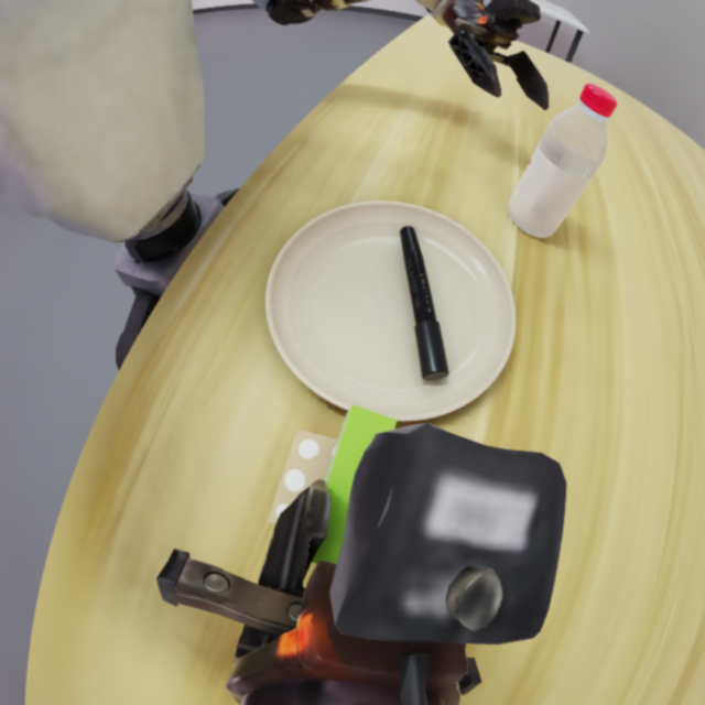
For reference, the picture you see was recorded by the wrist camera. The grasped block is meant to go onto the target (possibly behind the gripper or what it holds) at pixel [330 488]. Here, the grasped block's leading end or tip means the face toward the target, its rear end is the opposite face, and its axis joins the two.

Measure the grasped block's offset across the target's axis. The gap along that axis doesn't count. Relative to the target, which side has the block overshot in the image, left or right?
Right
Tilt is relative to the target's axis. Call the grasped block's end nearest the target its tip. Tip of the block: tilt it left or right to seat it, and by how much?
Right by 9°
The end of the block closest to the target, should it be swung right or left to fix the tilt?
It should be swung right.
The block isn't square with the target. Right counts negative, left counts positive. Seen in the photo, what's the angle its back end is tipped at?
-9°
